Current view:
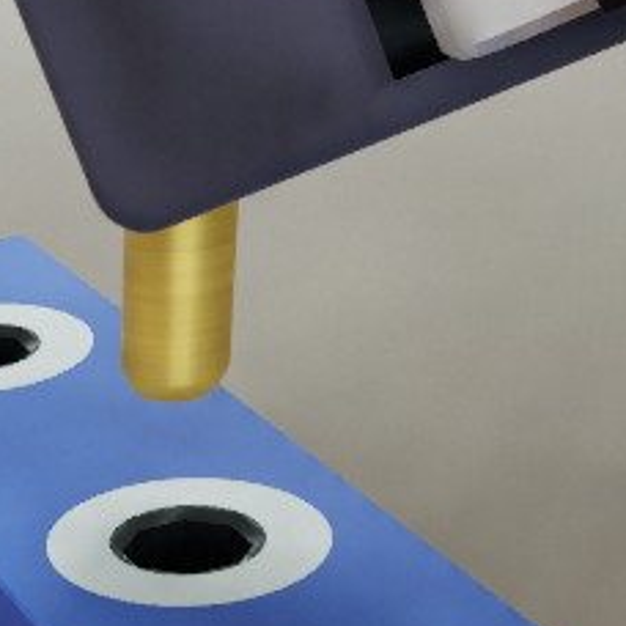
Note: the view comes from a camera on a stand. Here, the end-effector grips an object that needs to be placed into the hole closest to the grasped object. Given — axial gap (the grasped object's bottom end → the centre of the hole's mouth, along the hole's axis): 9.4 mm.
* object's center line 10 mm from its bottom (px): [179, 256]
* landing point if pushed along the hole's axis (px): [172, 503]

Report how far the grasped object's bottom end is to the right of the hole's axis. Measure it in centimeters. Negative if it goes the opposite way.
-0.11

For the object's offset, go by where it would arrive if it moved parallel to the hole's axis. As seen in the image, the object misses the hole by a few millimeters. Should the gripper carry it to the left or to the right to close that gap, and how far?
To the right, 1.1 mm
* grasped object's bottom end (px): [173, 388]

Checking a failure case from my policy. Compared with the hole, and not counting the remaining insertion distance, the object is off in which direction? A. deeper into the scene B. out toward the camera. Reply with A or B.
A

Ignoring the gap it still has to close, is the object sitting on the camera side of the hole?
No
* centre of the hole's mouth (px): [186, 539]
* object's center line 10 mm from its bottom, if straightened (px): [176, 256]

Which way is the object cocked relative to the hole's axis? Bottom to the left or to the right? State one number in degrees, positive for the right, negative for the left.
-1

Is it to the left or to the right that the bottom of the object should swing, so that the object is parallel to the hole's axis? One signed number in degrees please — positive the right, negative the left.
1
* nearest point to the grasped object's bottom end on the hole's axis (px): [188, 422]
